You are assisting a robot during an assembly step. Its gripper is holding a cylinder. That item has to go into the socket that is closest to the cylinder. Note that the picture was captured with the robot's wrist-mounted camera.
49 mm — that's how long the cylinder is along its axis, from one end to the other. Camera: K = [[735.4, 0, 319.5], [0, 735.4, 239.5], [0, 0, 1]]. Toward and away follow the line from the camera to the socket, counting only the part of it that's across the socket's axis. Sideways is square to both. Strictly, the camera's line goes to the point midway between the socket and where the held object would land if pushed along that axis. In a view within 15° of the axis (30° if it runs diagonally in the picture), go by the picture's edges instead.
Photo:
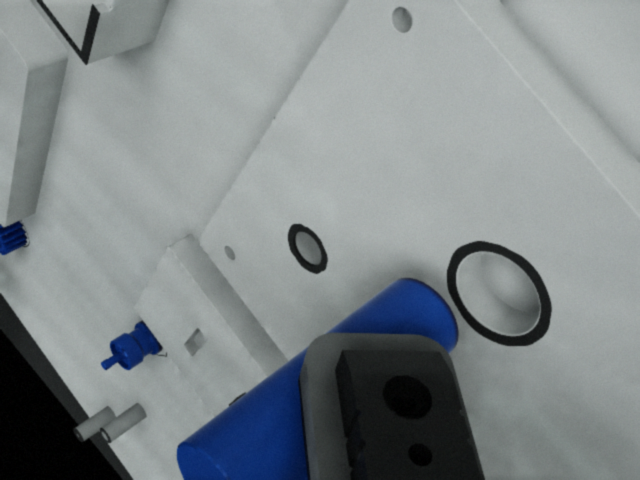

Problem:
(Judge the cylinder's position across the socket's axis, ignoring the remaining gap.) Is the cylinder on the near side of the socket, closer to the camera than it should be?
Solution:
No

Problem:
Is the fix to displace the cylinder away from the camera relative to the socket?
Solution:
No

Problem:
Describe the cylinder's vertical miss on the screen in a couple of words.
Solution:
Too far up

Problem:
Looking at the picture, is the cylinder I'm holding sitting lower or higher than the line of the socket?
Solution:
higher

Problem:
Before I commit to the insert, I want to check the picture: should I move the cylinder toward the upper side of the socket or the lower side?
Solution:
Move it toward the lower side in the picture.
